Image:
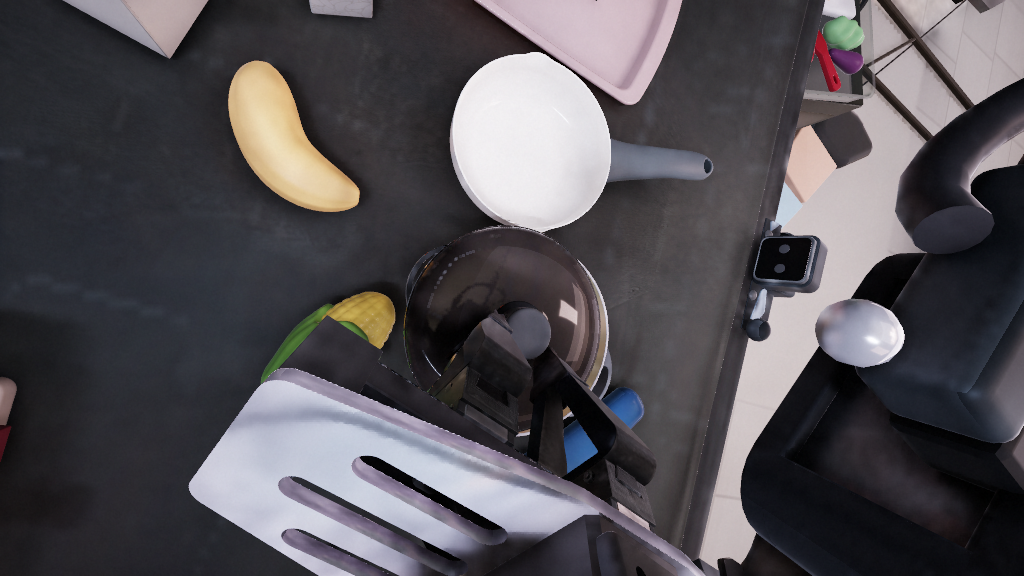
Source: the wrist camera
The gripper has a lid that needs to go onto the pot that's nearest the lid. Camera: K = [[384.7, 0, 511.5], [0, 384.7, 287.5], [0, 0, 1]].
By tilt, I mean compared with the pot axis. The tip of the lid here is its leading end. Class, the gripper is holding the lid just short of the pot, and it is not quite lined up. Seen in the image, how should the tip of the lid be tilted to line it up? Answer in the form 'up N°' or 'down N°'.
up 2°

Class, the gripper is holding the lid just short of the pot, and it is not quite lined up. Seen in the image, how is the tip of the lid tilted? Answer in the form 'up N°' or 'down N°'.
down 2°

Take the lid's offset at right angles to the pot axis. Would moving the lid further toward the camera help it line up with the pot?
No

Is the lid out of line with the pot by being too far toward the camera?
Yes

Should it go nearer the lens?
No

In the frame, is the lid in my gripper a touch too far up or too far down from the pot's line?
up

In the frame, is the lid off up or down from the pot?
up

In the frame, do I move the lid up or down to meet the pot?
down
